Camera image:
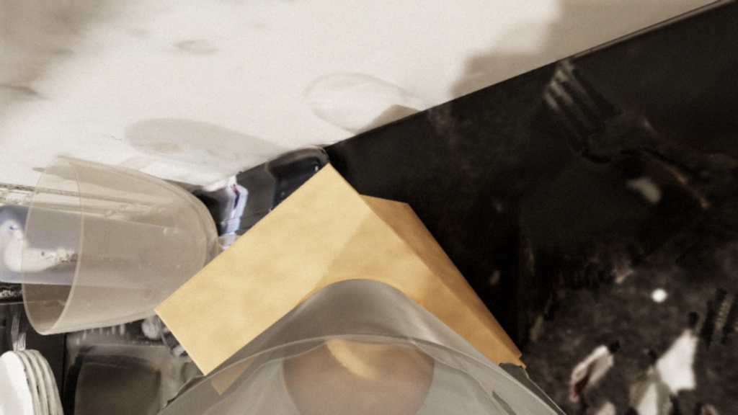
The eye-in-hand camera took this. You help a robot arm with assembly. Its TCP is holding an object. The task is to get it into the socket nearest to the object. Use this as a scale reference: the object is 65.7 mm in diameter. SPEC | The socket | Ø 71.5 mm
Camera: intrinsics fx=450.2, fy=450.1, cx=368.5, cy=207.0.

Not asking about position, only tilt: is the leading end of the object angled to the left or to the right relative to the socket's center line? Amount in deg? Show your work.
Leading end at (358, 360)
50 mm back along its center line: (358, 395)
If it were straight, that would be at (356, 366)
The difference has a component of 2.3 px to the right
At about 3.35 px/mm, that's 2.3 / 3.35 = 0.7 mm
Its tail end leans asin(0.7 / 50) = 1° that way, so its leading end points to the left
Answer: Left, 1°

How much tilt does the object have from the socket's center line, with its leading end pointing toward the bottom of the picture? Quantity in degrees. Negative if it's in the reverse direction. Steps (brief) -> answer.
Leading end at (358, 360)
50 mm back along its center line: (358, 395)
If it were straight, that would be at (356, 366)
The difference has a component of 29.0 px toward the bottom of the picture
At about 3.58 px/mm, that's 29.0 / 3.58 = 8.1 mm
Its tail end leans asin(8.1 / 50) = 9° that way, so its leading end points toward the top of the picture
Answer: -9

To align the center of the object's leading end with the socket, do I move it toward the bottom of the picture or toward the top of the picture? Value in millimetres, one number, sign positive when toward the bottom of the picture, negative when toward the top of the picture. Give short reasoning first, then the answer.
Leading end at (358, 360), socket at (359, 360)
Gap along the axis ≈ 6.1 mm
Pushed straight in, it lands at (358, 359)
Its miss has a component of 0.2 px toward the top of the picture
Scale that way ≈ 2.52 px/mm
Offset = 0.2 / 2.52 = 0.1 mm
Answer: 0.1

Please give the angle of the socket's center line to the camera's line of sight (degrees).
2°

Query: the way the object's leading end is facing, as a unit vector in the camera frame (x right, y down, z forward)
[-0.02, 0.13, 0.99]

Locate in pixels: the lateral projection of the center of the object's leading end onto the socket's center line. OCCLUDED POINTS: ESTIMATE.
(359, 360)
